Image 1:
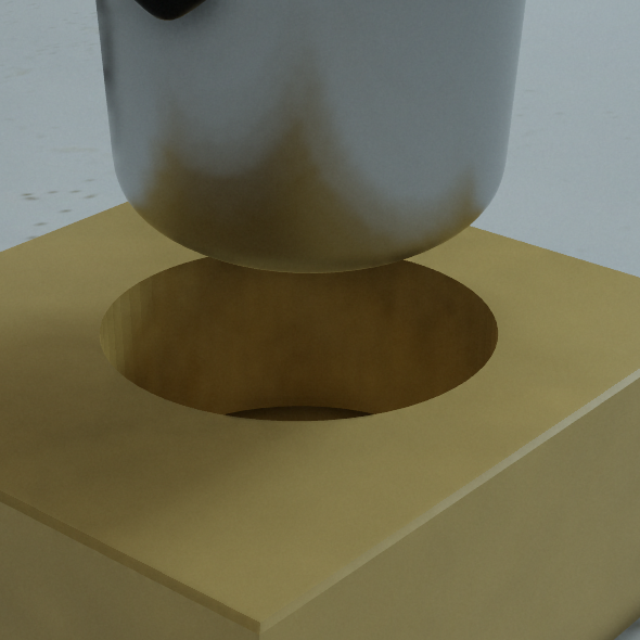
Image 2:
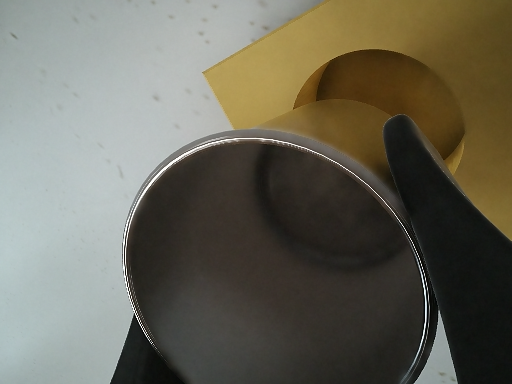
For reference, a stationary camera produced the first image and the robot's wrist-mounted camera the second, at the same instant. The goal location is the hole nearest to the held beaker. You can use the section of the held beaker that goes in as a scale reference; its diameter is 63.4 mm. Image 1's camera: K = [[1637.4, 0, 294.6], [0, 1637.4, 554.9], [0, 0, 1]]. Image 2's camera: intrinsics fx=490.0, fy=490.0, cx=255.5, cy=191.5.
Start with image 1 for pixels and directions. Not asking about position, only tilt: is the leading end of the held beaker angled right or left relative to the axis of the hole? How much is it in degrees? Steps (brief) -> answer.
Leading end at (309, 171)
20 mm back along its center line: (310, 56)
If it were straight, that would be at (309, 46)
The difference has a component of 0.7 px right
At about 6.51 px/mm, that's 0.7 / 6.51 = 0.1 mm
Its rear end leans asin(0.1 / 20) = 0° that way
Answer: 0°
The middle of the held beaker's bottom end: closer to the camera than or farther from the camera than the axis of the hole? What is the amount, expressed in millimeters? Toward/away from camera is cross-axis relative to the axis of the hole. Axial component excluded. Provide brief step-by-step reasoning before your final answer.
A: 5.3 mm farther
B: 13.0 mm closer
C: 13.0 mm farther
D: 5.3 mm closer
Image 1: leading end at (309, 171), hole at (298, 325)
Image 2: leading end at (338, 186), hole at (371, 136)
Let g be the gap along the axis, d the offset away from image 1's camera, and s the offset to the right in image 1
s ≈ 1.7 mm
In image 1 it looks 24.6 mm out along the axis: 0.9 g + 0.43 d = 24.6
In image 2 it looks 20.6 mm out along the axis: 0.41 g + 0.91 d + 0.07 s = 20.6
Solving: g = 21.1 mm, d = 13.0 mm
Answer: C
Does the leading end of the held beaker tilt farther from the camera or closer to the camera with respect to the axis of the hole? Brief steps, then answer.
If it were straight, the held beaker would be seen about 70° from end-on
It's seen about 59° from end-on
Its rear end leans 70 - 59 = 11° closer to the camera, so its leading end points farther from the camera
Answer: farther
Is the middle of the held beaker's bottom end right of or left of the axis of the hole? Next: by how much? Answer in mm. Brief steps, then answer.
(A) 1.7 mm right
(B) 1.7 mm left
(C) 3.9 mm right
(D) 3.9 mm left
Leading end at (309, 171), hole at (298, 325)
Gap along the axis ≈ 21.1 mm
Pushed straight in, it lands at (309, 291)
Its miss has a component of 10.4 px right
Scale that way ≈ 6.06 px/mm
Offset = 10.4 / 6.06 = 1.7 mm
Answer: A
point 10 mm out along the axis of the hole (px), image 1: (298, 267)
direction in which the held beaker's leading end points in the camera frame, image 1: [0.00, 0.71, 0.70]
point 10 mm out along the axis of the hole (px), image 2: (365, 146)
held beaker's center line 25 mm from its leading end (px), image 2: (322, 209)
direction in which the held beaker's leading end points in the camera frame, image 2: [0.35, -0.29, 0.89]
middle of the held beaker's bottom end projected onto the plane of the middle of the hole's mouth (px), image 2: (353, 162)
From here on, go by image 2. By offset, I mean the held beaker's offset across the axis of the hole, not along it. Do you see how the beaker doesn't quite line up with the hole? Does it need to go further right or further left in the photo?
It needs to go further right.
